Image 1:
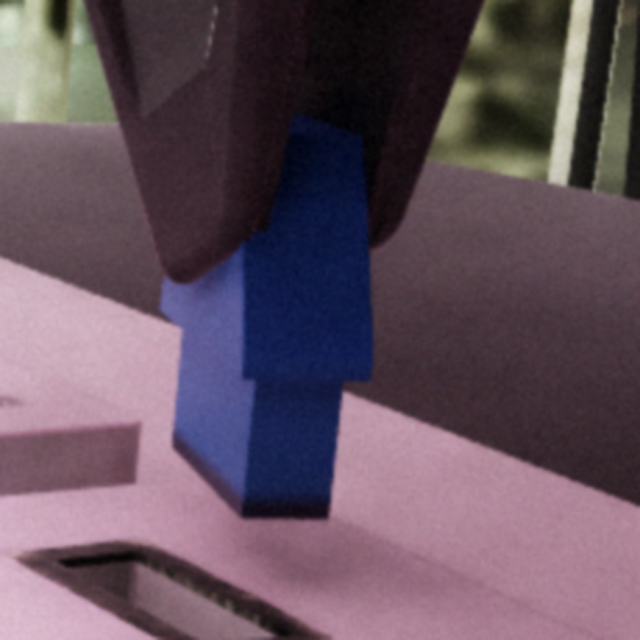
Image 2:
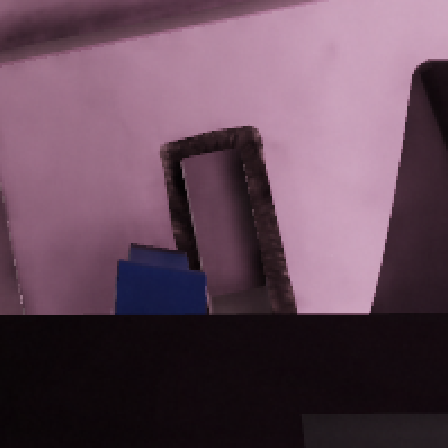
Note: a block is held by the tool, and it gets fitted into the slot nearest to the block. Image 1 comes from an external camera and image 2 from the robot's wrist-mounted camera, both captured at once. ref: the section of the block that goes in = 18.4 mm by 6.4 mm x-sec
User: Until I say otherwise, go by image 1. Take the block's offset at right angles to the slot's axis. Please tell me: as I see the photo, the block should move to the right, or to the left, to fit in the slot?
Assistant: To the left
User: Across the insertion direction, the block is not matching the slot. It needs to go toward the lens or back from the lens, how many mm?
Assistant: Toward the lens, 12 mm.
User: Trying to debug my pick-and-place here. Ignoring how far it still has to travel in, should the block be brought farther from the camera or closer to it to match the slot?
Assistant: Closer
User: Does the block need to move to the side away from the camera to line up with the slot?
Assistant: No
